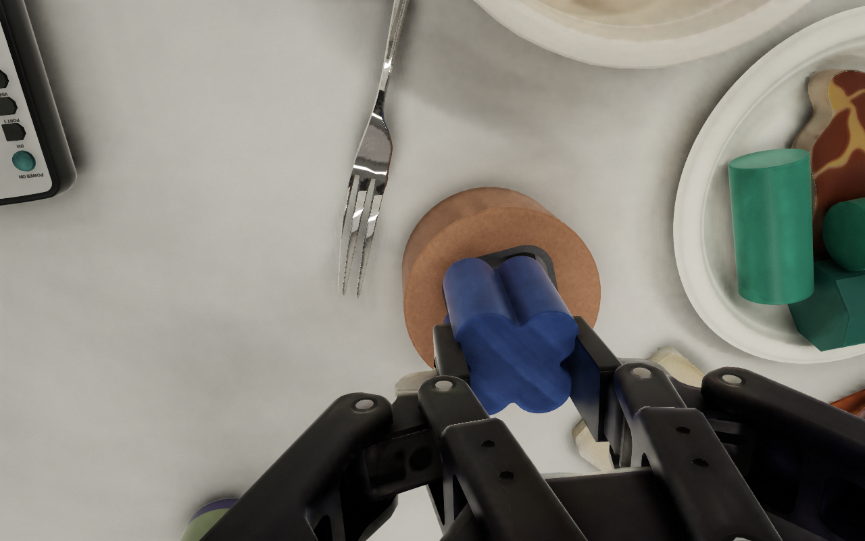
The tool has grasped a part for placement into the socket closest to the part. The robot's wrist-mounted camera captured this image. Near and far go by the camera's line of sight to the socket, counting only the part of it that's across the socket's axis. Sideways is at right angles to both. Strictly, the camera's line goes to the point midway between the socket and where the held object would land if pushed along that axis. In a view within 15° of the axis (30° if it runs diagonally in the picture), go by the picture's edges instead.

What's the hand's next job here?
Tilt the part's back end 3° right and 6° toward the camera, pivoting on its leading end. Turn it 14° counterclockwise, as seen from its back end. Shift the part 3.1 mm right and 7.9 mm away from the camera. Then slide it straight in.

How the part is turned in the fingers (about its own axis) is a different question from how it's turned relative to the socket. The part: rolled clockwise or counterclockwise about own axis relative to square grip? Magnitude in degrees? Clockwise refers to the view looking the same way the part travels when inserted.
Clockwise, 2°

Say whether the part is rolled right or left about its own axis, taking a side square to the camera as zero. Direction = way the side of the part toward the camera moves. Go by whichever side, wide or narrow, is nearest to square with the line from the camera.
Right

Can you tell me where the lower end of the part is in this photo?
[492, 302]

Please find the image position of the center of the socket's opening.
[503, 305]

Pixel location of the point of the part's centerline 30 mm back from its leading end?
[509, 349]

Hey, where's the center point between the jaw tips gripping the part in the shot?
[505, 345]

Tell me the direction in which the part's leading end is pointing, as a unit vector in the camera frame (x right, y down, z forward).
[-0.08, -0.43, 0.90]

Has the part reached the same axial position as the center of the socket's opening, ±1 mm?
No

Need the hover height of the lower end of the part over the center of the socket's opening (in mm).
10.6 mm

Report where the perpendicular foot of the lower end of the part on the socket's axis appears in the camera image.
[509, 316]

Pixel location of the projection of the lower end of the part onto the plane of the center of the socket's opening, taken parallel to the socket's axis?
[487, 291]

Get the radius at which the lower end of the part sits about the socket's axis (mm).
8.5 mm
